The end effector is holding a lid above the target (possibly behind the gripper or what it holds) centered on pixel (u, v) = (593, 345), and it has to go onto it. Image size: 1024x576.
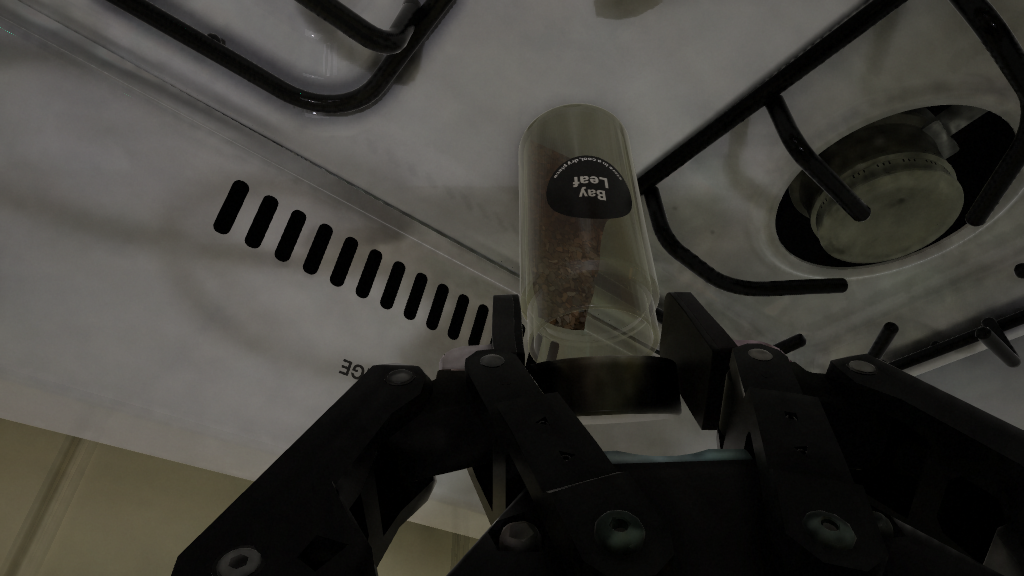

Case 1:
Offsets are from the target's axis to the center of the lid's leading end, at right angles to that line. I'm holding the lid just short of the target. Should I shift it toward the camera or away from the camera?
I should shift it away from the camera.
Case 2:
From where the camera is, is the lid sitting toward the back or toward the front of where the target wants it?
front
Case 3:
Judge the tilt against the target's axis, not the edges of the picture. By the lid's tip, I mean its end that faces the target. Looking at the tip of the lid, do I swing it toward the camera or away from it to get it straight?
Away
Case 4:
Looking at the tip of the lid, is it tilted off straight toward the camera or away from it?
Toward
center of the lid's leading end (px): (594, 367)
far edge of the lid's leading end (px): (595, 377)
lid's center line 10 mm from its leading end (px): (597, 404)
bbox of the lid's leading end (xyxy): [515, 354, 675, 378]
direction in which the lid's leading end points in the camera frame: [-0.04, -0.96, 0.27]
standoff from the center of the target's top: 10.1 mm
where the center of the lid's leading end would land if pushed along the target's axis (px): (591, 337)
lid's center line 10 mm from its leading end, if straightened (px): (597, 400)
